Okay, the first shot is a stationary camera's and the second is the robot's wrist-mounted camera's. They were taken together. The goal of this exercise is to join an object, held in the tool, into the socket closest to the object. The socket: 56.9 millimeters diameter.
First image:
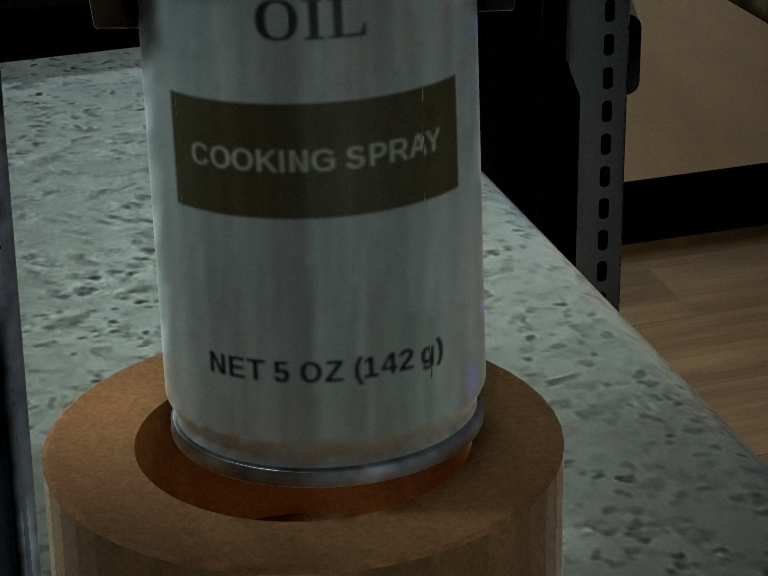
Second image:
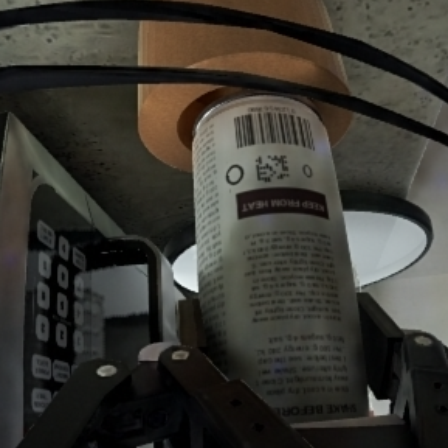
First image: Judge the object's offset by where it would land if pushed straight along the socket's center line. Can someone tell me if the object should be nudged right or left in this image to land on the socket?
It should be nudged left.
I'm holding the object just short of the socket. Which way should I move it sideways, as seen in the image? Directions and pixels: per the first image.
Left.
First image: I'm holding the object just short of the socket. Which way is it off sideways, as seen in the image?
Right.
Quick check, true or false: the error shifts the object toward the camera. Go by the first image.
False
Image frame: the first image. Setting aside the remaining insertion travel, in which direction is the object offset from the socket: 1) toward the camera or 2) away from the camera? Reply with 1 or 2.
2
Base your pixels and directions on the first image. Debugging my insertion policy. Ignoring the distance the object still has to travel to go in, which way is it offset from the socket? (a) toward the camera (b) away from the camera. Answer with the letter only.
b
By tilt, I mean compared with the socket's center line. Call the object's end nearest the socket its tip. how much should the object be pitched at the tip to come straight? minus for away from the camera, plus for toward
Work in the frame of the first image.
-3°
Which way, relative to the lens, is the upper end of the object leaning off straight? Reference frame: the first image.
Away from the lens
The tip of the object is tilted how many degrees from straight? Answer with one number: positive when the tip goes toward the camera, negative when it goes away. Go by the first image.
+3°
